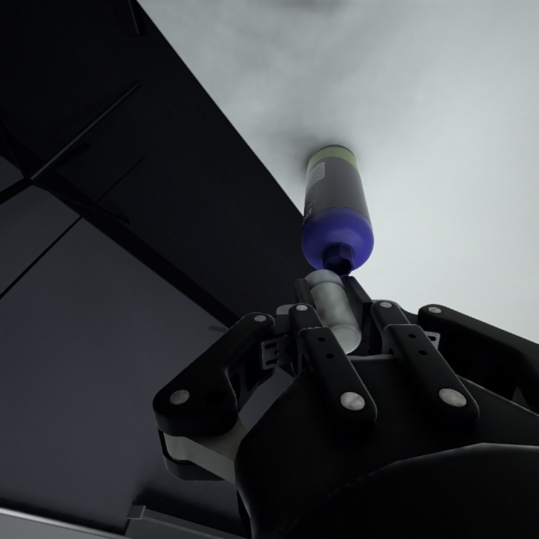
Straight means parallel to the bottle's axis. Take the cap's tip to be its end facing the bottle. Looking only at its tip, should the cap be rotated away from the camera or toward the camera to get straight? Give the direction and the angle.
Toward the camera, 17°

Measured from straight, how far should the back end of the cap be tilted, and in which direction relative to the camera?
17°, away from the camera

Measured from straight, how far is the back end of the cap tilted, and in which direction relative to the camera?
17°, toward the camera

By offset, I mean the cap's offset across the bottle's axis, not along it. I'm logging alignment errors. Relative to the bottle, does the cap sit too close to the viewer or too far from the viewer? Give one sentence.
It sits too far from the viewer.

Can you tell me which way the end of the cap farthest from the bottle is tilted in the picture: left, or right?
Right

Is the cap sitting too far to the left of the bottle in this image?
Yes
